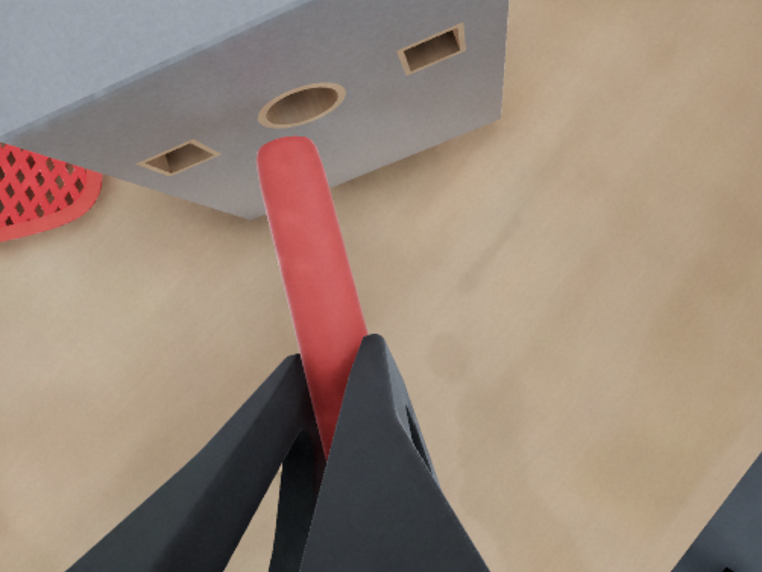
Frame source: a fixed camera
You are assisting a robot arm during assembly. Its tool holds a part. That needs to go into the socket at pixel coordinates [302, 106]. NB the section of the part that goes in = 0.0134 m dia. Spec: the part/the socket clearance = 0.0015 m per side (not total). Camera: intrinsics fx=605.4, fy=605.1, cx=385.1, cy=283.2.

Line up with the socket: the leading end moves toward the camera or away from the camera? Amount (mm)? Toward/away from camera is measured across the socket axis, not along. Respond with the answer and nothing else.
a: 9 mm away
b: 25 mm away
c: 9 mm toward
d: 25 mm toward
a
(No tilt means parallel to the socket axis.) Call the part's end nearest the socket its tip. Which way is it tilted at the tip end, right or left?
right
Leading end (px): (284, 146)
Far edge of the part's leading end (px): (288, 155)
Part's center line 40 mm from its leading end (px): (333, 341)
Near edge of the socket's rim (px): (298, 91)
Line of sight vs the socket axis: 68 deg
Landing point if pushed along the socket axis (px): (267, 98)
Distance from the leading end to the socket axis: 11 mm
